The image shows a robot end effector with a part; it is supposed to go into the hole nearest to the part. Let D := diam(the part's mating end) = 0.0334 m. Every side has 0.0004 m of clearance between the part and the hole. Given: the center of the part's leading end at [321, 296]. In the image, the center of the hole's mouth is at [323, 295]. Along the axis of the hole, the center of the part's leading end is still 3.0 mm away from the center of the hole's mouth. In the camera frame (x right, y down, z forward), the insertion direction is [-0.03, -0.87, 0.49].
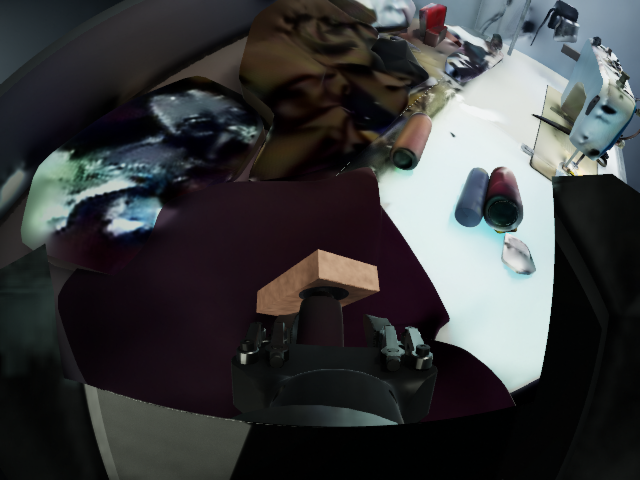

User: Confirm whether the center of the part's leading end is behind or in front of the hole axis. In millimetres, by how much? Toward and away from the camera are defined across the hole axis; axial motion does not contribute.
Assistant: Hard to tell from this view: somewhere between 9.0 mm in front and 2.0 mm behind. A closer look or another angle would help.
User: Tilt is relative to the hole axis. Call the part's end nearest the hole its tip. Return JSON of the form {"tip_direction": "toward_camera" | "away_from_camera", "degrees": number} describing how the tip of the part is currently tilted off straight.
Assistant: {"tip_direction": "away_from_camera", "degrees": 11.7}
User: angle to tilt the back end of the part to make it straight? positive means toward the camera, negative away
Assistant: -11.7°
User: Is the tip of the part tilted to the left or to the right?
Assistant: The tip is tilted to the right.
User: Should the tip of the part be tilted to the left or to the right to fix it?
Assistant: The tip should be tilted to the left.
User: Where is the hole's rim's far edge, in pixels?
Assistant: [323, 301]
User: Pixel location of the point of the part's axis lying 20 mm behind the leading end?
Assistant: [320, 318]
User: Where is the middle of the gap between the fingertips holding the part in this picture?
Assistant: [332, 316]
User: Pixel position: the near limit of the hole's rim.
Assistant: [323, 287]
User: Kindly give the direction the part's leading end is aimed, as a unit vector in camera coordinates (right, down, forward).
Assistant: [0.05, -0.75, 0.65]
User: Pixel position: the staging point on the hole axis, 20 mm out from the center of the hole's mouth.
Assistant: [324, 318]
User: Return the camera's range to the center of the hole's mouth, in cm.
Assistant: 24.6 cm
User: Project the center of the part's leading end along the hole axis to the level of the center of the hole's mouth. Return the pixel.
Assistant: [321, 292]
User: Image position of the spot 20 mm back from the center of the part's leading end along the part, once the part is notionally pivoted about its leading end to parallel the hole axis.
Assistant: [322, 320]
